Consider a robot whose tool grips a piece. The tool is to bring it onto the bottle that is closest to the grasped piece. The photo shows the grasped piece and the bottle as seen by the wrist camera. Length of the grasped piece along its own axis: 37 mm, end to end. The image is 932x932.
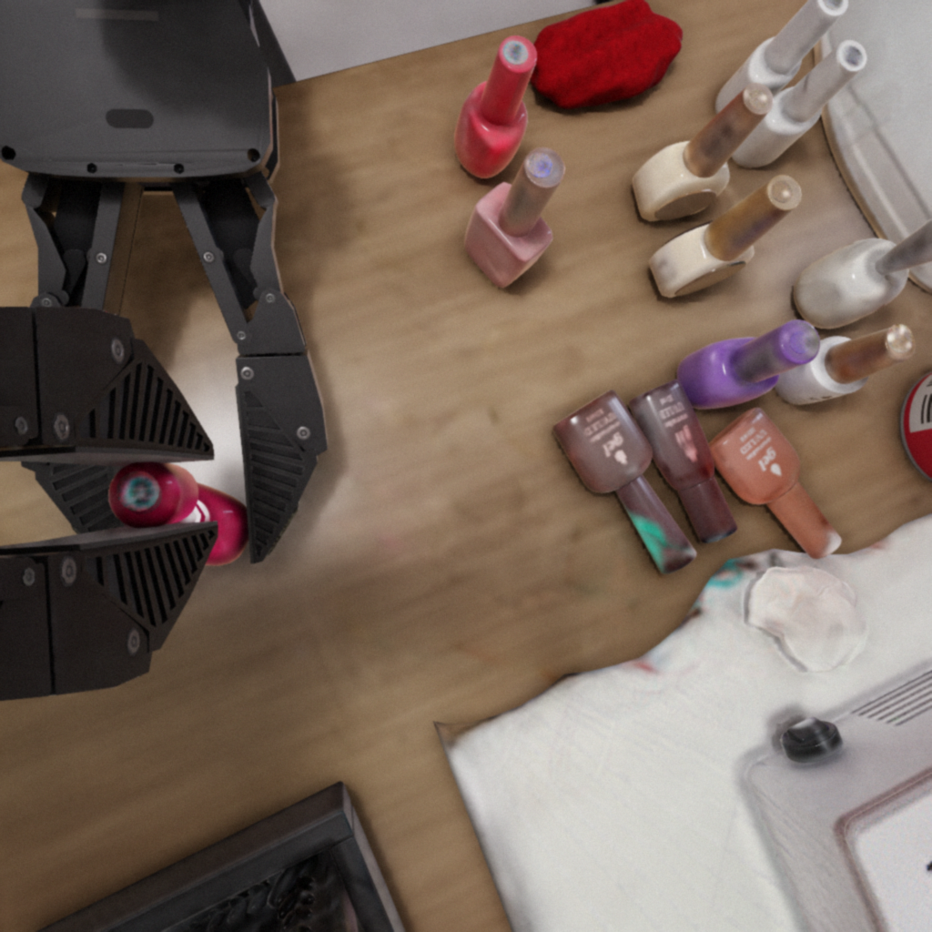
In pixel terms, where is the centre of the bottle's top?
(180, 518)
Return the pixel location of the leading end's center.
(167, 493)
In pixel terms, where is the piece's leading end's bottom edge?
(166, 523)
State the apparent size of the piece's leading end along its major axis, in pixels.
64
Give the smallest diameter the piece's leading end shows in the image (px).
60
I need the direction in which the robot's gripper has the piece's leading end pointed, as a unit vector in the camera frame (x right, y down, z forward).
[-0.21, 0.03, 0.98]
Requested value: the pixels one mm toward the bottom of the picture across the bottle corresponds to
3.0
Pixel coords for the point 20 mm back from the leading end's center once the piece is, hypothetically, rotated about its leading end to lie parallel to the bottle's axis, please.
(151, 488)
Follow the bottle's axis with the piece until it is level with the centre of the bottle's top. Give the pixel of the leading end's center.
(187, 499)
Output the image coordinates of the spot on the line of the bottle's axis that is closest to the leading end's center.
(159, 514)
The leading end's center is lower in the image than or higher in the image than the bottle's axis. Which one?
higher
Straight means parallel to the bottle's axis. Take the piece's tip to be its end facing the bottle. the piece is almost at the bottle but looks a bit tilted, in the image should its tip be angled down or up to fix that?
its tip should be angled down.
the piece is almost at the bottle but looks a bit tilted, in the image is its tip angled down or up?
its tip is angled up.
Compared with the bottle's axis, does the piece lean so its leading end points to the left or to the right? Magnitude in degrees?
2° left
